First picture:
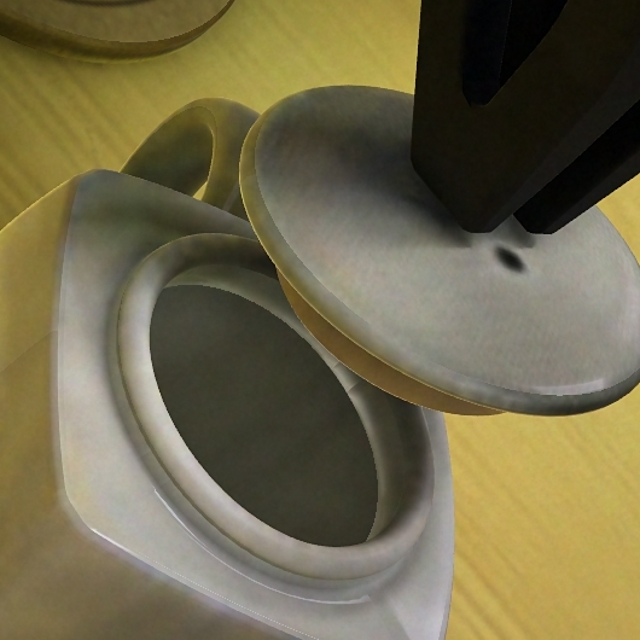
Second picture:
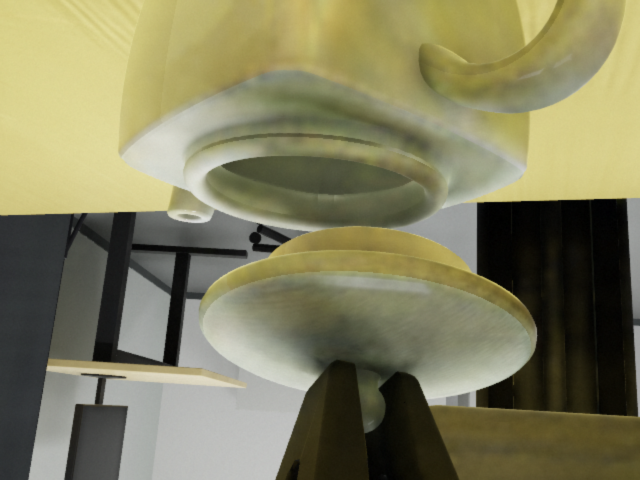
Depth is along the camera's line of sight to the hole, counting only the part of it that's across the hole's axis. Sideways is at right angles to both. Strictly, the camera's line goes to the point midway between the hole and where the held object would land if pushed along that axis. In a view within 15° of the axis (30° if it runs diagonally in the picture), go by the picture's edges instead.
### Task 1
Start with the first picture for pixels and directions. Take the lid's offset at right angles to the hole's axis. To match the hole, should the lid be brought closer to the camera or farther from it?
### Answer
Closer
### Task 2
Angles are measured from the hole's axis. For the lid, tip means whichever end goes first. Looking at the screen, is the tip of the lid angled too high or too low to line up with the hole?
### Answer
Too low
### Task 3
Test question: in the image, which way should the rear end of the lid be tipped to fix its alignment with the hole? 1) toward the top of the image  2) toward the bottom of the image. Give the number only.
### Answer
2
